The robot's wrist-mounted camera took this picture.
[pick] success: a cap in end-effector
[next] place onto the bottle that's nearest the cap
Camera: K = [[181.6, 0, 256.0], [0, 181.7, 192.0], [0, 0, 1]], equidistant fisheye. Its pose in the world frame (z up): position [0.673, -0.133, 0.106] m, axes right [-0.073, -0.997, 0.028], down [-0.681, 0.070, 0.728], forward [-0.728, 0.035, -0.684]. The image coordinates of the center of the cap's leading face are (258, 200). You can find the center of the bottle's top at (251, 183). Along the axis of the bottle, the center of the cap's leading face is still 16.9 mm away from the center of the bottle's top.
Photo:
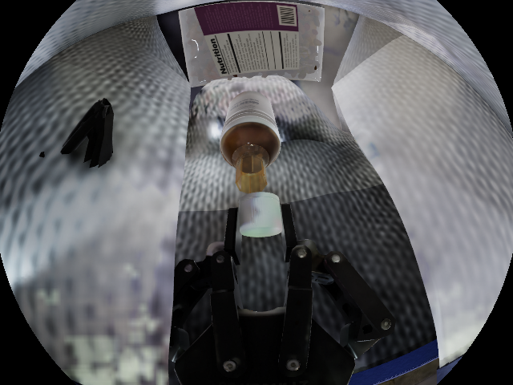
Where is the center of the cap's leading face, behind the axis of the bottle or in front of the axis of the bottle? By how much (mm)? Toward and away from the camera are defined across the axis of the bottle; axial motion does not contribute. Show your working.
Leading end at (258, 200), bottle at (251, 183)
Gap along the axis ≈ 16.9 mm
Pushed straight on, it lands at (258, 184)
Its miss has a component of 1.4 px away from the viewer
Scale that way ≈ 0.89 px/mm
Offset = 1.4 / 0.89 = 1.6 mm
Answer: behind, 1.6 mm
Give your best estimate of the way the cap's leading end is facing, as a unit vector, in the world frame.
[0.30, -0.02, -0.95]
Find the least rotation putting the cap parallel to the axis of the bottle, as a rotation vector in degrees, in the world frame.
[1, 18, 0]
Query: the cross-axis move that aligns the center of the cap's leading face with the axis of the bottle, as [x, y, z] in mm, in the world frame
[1.9, 5.3, 0.0]
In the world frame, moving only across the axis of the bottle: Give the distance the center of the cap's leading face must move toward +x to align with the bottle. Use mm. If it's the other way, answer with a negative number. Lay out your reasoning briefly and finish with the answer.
Move to the right ≈ -5.4 mm, along [-0.06, -1.00, 0.00]
Move away from the viewer ≈ -1.6 mm, along [-1.00, 0.06, 0.00]
x: -5.4 × -0.06 + -1.6 × -1.0 = 1.9 mm
Answer: 1.9
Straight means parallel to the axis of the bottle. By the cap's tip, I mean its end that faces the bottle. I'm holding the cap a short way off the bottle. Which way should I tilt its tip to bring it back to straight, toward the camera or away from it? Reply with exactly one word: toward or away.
away
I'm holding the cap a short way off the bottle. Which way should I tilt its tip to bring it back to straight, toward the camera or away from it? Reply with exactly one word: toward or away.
away
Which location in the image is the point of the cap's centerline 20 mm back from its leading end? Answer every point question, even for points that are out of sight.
(259, 226)
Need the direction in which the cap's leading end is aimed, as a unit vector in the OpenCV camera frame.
[-0.03, -0.90, 0.43]
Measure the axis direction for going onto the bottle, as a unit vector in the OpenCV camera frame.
[-0.03, -0.73, 0.68]
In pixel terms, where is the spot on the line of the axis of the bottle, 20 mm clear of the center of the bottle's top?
(251, 202)
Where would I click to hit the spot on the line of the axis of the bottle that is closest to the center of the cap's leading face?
(251, 199)
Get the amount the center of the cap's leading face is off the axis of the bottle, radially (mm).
5.6 mm
